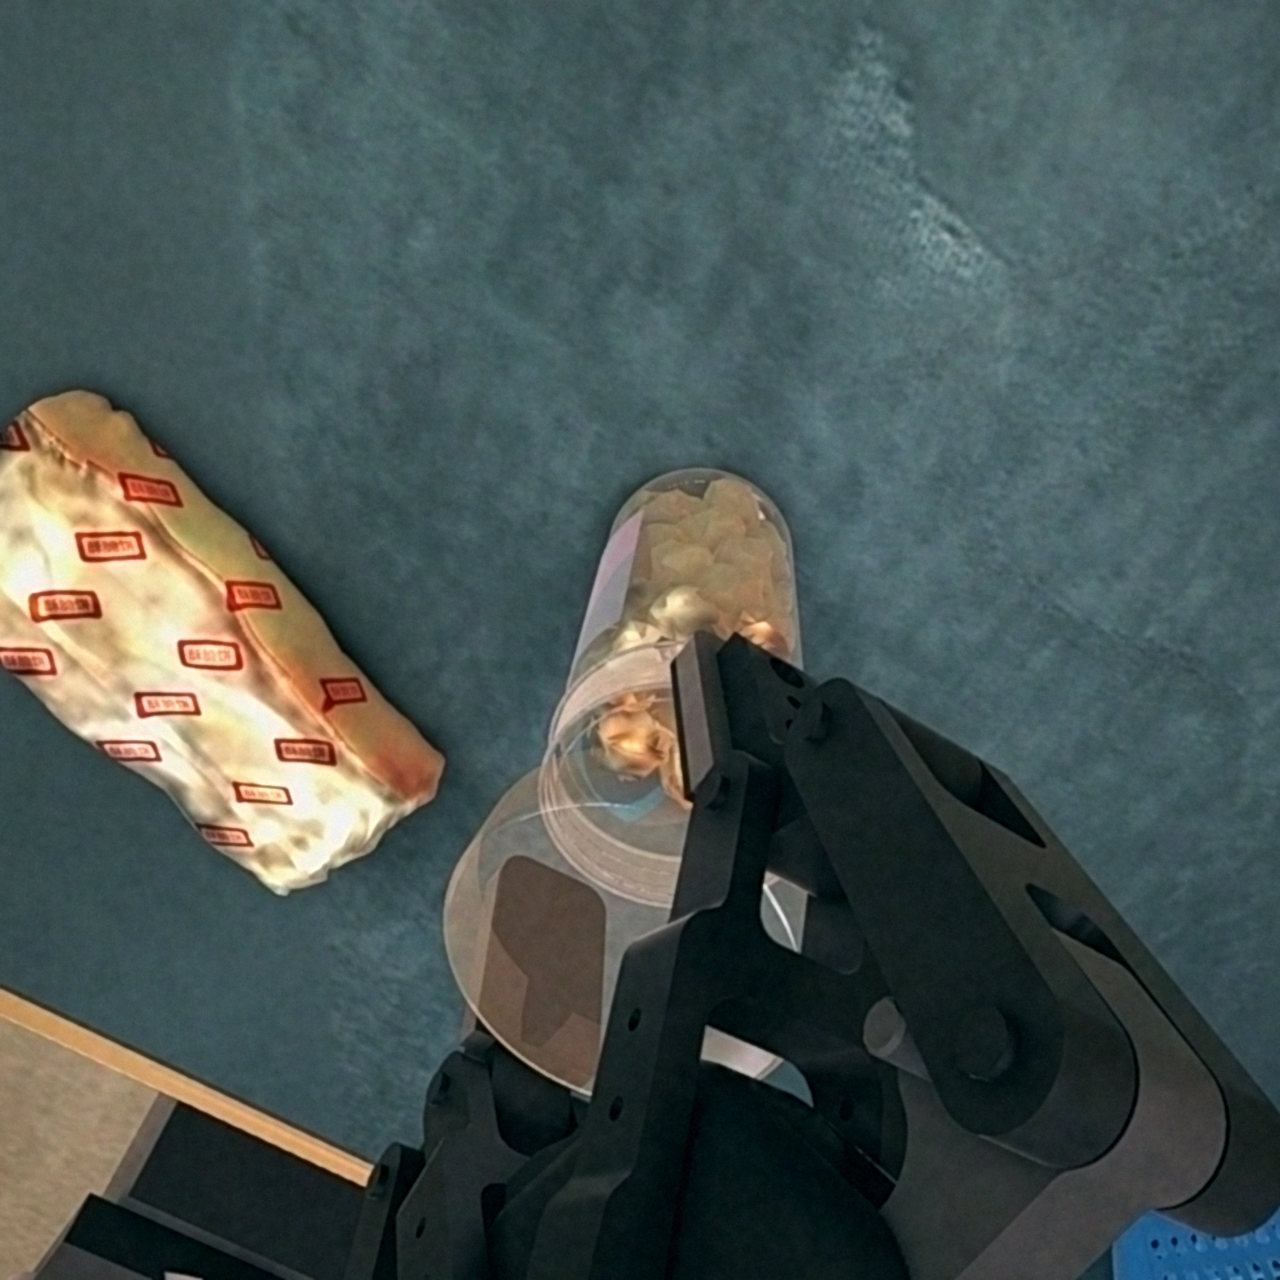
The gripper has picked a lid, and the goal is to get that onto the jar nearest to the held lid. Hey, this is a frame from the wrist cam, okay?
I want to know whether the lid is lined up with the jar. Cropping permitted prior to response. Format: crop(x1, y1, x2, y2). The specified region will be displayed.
crop(320, 580, 1010, 1270)
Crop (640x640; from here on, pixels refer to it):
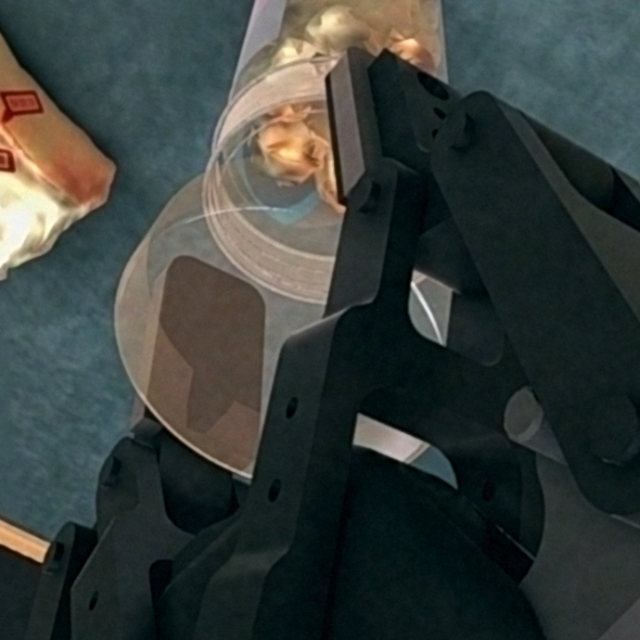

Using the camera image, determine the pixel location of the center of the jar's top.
[331, 207]

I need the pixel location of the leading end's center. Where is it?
[300, 298]

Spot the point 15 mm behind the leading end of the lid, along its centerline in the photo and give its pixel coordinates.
[277, 358]

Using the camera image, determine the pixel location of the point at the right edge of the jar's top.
[464, 222]

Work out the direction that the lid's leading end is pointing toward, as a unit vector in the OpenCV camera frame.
[0.23, -0.39, 0.89]

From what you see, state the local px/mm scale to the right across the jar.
4.8

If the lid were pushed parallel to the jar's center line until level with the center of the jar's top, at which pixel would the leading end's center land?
[316, 157]

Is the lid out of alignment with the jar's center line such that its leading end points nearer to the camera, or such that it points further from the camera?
further

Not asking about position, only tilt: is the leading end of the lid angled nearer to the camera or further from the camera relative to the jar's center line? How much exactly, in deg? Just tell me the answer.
further, 5°

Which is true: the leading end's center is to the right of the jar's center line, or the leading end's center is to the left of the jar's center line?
left

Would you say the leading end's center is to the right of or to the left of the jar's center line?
left

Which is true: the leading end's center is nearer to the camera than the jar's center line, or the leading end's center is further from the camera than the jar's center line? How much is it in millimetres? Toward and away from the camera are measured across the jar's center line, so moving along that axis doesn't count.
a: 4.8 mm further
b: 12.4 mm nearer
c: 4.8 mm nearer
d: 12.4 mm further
b

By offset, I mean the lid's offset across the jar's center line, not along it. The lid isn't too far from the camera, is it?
No, it isn't.

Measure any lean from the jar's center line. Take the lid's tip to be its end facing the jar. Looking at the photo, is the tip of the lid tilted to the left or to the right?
To the right.
